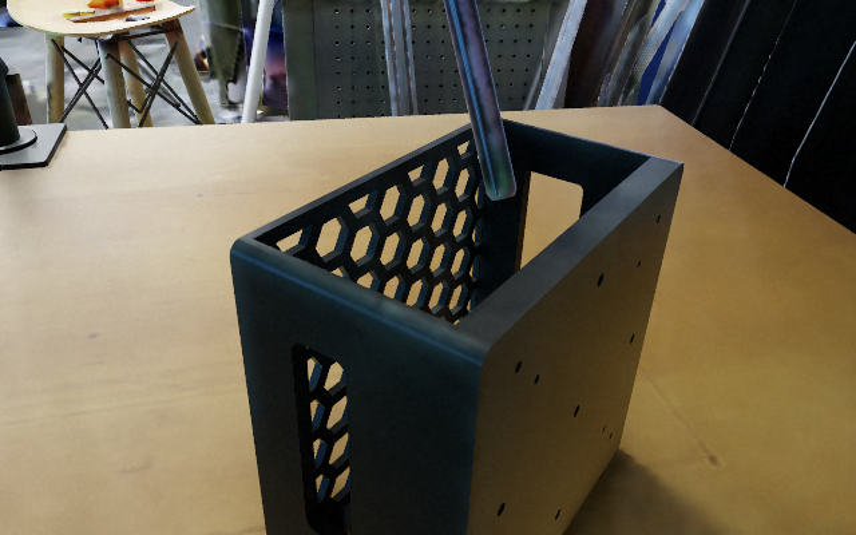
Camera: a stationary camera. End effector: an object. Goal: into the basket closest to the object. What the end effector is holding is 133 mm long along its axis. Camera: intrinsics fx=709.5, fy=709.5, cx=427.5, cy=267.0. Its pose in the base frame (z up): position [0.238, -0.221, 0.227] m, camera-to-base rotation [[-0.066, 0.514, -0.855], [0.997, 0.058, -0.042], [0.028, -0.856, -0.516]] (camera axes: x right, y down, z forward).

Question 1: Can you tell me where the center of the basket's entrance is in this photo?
(478, 192)

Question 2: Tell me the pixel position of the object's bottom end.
(503, 198)

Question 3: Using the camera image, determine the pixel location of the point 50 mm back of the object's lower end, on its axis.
(465, 25)

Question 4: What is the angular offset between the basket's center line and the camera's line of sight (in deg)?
65°

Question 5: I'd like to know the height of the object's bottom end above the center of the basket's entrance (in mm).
2.1 mm

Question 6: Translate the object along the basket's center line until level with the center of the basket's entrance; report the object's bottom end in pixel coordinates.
(502, 204)

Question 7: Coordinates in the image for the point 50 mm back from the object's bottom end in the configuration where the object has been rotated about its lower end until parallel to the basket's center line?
(519, 21)

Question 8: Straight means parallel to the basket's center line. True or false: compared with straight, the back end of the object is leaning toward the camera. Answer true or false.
false

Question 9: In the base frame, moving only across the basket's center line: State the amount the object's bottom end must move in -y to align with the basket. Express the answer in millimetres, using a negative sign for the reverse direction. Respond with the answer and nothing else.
+7.2

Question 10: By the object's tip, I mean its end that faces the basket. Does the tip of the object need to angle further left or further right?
Further left

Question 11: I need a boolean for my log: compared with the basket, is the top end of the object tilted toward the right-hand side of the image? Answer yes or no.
no

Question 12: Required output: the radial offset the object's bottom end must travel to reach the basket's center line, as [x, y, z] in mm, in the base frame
[-7.4, -7.2, 0.0]

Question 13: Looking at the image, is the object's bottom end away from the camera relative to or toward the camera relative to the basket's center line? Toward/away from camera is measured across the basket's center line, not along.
Toward

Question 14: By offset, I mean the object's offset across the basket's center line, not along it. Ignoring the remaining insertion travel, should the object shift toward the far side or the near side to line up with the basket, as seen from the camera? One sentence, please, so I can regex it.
It should shift toward the far side.

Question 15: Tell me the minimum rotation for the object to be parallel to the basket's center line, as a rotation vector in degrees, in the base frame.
[-17, 22, 0]

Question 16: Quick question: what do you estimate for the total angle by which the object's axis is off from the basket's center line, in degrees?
27°
